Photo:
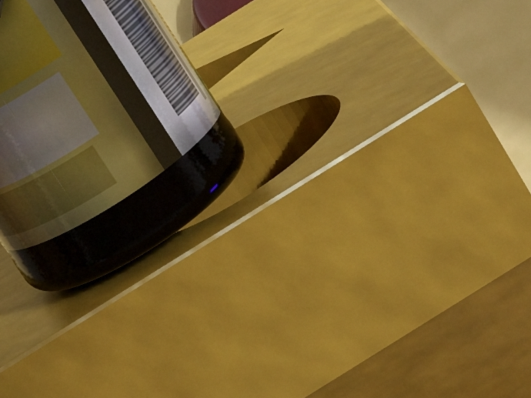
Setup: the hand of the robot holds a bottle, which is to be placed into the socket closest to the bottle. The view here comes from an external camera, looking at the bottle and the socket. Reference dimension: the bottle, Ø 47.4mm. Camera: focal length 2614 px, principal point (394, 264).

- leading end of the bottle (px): (144, 224)
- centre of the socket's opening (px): (229, 167)
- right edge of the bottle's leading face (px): (247, 157)
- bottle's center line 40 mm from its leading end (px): (24, 44)
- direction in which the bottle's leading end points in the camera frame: [0.51, 0.81, 0.28]
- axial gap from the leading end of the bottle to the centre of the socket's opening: 0.9 mm
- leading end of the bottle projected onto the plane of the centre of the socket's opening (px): (146, 228)

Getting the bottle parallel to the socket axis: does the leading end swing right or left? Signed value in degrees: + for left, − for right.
0.5

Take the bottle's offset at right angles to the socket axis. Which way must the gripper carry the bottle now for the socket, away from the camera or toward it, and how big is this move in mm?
Away from the camera, 5.5 mm.

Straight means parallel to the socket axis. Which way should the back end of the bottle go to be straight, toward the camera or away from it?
Toward the camera, by 2.1°.

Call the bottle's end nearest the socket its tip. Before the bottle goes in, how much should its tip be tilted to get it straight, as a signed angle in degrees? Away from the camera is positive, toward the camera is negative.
+2.1°
